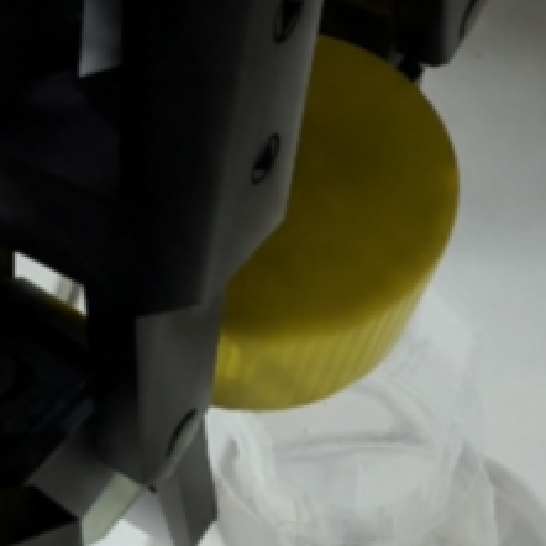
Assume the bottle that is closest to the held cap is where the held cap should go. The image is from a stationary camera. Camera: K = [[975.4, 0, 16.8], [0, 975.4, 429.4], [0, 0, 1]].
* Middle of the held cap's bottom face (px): (248, 263)
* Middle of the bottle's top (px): (345, 351)
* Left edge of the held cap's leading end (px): (85, 262)
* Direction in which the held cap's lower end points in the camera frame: [0.12, 0.37, 0.92]
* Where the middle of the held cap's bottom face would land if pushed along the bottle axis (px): (254, 320)
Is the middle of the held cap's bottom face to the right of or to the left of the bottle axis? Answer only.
Left
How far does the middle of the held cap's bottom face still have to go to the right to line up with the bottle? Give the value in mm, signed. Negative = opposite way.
+9.9
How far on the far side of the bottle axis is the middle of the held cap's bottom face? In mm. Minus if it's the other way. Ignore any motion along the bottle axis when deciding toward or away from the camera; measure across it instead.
+4.9
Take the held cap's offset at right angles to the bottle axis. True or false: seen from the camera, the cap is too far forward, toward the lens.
False
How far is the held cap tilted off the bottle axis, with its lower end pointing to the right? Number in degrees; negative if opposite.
-9
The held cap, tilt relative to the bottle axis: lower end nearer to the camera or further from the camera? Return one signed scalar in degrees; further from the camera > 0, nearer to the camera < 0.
+5
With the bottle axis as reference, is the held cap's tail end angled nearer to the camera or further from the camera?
Nearer
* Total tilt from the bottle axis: 11 degrees
